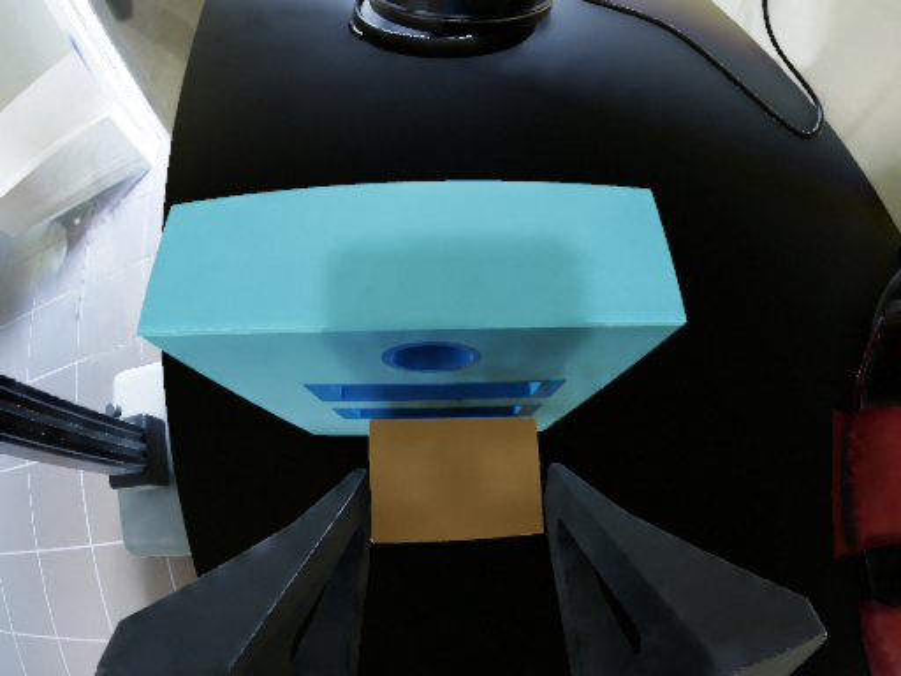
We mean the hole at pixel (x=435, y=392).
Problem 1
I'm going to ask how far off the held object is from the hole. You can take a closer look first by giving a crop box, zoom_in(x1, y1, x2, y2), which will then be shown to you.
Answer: zoom_in(270, 280, 620, 630)
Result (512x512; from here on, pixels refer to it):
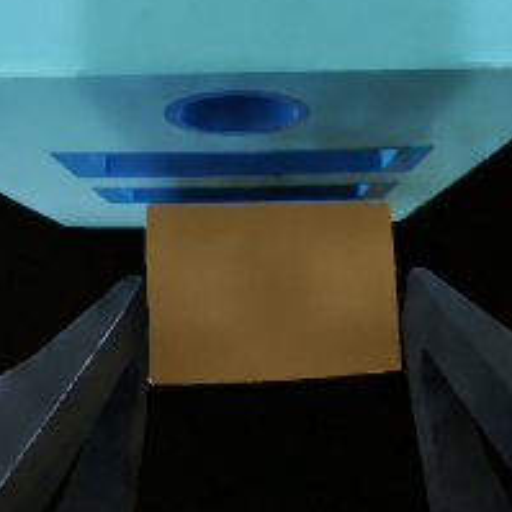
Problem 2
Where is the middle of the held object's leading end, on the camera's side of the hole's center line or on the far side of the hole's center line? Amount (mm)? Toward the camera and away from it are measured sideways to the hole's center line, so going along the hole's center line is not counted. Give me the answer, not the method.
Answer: Far side, 21.7 mm
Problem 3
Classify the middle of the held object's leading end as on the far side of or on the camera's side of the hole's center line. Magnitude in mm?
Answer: Far side, 21.7 mm
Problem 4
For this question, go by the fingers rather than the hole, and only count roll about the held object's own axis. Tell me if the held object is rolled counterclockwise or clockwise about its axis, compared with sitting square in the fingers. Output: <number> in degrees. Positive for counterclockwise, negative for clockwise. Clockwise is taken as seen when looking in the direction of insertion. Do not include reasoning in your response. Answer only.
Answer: -9
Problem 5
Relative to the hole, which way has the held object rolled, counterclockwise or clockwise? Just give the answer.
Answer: Clockwise
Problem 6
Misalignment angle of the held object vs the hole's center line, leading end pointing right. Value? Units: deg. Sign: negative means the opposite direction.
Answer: -1
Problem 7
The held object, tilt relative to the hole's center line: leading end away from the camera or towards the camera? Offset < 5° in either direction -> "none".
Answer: none
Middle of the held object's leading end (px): [267, 207]
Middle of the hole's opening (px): [242, 164]
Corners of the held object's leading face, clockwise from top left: [145, 203], [391, 199], [371, 209], [147, 213]
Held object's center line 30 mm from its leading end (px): [273, 357]
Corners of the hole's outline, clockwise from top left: [85, 155], [399, 149], [381, 170], [106, 175]
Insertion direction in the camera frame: [-0.02, -0.94, 0.35]
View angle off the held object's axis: 81°
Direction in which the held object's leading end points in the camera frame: [-0.04, -0.94, 0.34]
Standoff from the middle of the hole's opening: 3.9 mm
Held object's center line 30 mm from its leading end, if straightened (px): [271, 357]
